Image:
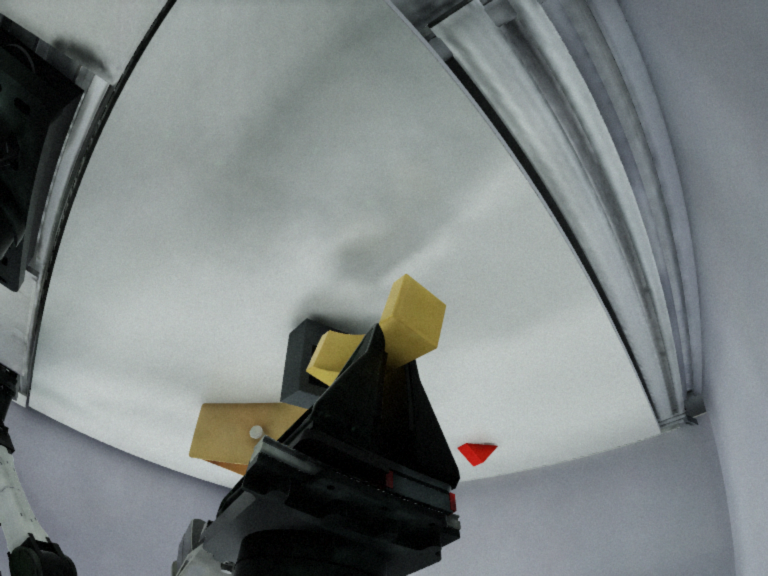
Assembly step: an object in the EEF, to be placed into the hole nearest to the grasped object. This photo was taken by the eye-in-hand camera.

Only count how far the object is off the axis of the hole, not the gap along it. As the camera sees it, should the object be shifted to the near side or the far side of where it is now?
the far side
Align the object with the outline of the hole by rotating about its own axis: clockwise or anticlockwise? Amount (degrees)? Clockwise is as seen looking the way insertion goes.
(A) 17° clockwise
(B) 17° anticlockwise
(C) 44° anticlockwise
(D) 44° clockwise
B
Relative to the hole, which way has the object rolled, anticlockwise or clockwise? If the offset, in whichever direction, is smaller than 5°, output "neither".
clockwise
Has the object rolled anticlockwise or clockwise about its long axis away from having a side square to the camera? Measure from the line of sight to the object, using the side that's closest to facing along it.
anticlockwise
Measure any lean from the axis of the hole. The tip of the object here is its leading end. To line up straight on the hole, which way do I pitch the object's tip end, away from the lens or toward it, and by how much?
Toward the lens, 2°
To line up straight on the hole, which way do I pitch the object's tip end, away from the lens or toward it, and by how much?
Toward the lens, 2°
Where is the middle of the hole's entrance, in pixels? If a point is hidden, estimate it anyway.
(328,369)
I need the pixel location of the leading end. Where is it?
(331,364)
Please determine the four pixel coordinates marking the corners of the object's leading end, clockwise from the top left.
(321,335), (356,358), (342,394), (305,371)
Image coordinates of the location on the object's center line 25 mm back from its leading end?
(356,350)
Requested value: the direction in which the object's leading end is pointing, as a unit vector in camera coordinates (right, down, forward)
[-0.59, 0.44, 0.67]
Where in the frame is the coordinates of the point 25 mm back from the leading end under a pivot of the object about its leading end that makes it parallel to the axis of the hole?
(356,348)
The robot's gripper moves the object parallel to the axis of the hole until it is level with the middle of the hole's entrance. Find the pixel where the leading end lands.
(310,378)
